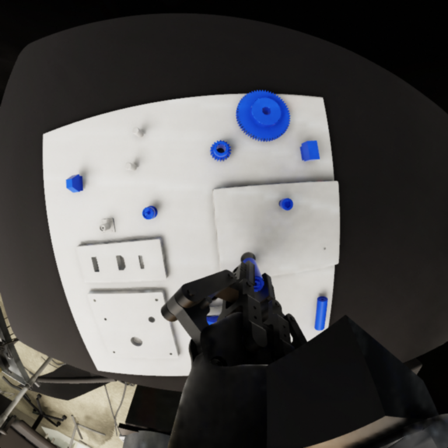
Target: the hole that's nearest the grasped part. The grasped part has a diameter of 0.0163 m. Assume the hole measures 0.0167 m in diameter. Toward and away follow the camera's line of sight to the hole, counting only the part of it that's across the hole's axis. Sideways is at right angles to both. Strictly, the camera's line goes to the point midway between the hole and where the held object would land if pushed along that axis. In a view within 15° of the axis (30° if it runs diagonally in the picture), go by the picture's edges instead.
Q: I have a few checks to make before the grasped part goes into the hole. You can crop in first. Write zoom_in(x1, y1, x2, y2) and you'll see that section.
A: zoom_in(200, 220, 300, 320)
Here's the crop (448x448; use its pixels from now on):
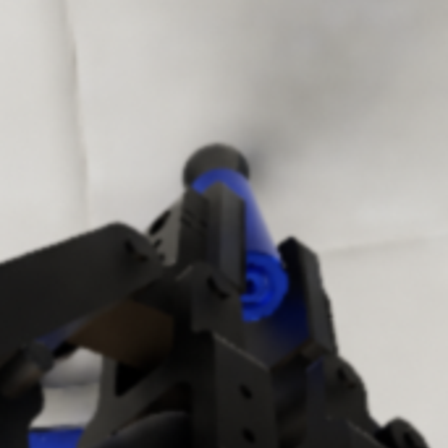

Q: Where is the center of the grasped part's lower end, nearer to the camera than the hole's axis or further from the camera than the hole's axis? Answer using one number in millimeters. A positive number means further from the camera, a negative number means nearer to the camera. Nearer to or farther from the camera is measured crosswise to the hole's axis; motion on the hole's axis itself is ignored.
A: +4.9

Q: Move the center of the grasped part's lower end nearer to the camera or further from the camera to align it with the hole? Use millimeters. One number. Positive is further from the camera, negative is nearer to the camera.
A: -4.9

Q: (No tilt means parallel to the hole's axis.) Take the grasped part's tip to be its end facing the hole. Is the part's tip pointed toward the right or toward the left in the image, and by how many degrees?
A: Toward the right, 3.9°

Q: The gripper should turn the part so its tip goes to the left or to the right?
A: So the tip goes to the left.
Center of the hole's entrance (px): (216, 176)
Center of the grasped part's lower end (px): (220, 198)
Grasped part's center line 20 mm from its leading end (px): (230, 230)
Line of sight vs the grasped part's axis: 23.5°
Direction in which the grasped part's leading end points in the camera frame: [-0.01, -0.20, 0.98]
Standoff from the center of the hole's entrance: 2.1 mm
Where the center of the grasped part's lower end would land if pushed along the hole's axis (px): (218, 195)
